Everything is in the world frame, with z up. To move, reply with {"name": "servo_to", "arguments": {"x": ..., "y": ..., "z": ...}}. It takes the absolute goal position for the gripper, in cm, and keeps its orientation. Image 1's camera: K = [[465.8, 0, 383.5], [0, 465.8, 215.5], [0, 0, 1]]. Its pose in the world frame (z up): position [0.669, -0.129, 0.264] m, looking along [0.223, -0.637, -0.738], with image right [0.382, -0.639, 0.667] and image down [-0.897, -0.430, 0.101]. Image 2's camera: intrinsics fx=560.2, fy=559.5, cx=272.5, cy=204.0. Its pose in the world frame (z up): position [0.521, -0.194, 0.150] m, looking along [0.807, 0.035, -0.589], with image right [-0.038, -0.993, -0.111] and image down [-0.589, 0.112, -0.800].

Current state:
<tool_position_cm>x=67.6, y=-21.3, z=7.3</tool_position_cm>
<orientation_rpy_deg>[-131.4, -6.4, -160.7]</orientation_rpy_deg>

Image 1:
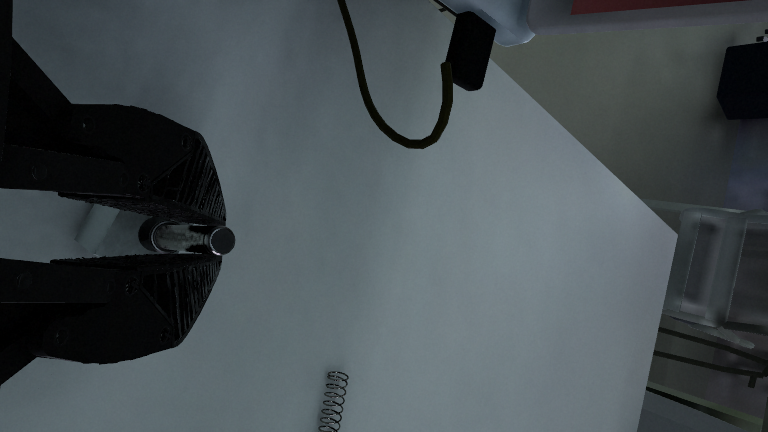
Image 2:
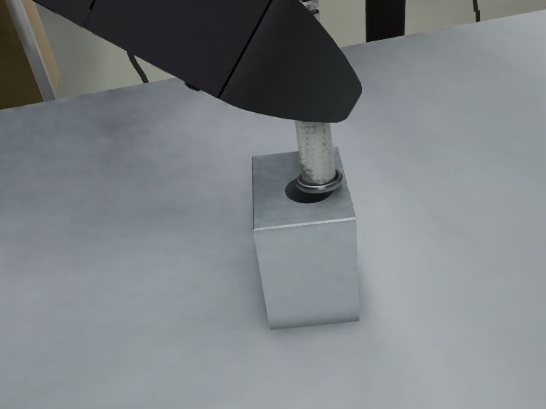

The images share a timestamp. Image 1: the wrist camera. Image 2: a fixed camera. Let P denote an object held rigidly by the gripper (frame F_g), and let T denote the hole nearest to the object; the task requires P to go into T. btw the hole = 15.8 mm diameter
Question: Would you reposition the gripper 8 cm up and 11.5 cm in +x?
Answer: {"name": "servo_to", "arguments": {"x": 79.1, "y": -21.3, "z": 15.3}}
